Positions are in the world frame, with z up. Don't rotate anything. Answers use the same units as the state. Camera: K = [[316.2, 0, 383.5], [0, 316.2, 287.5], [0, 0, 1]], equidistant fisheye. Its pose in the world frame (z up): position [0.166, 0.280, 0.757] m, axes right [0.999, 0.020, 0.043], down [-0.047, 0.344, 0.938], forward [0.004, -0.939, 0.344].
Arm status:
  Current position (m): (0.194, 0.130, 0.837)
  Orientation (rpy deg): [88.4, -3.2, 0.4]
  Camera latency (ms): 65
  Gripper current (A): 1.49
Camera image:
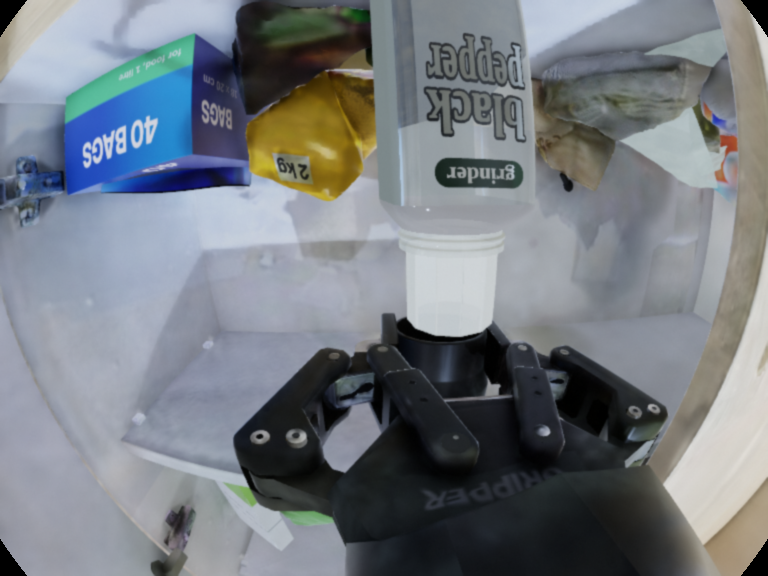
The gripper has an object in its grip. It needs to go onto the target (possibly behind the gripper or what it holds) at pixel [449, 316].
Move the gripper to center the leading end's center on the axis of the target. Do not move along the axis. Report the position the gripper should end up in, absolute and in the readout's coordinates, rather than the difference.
(0.199, 0.131, 0.837)
